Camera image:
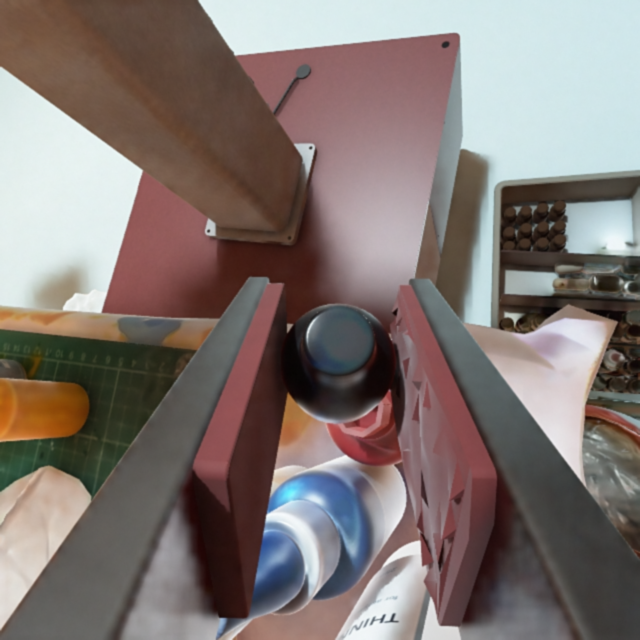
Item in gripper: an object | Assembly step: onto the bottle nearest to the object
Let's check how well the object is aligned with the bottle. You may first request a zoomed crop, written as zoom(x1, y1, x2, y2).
zoom(190, 170, 540, 520)
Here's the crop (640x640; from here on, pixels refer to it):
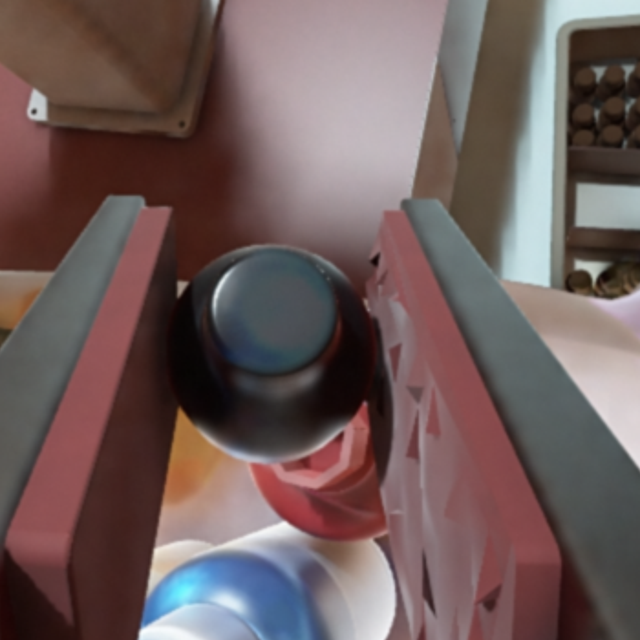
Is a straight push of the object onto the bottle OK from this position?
Not yet. Swing the object's back end 18° left and 4° down in the image, pivoting on its leading end. Move the object 5.4 mm left and 6.9 mm down in the image. Then slide it straight on.
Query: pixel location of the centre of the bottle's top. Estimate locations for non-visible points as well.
(306, 438)
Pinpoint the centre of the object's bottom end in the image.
(268, 370)
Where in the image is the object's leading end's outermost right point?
(359, 372)
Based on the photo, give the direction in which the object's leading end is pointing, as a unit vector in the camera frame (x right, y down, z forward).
[0.03, 0.27, 0.96]
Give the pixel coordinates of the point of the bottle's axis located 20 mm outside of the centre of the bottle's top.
(265, 438)
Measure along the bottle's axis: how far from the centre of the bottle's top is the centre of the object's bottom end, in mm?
Can't tell exactly when looking along the axis: probably 31 to 44 mm. A side view would settle it.
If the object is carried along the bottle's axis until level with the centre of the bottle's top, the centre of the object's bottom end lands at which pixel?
(340, 391)
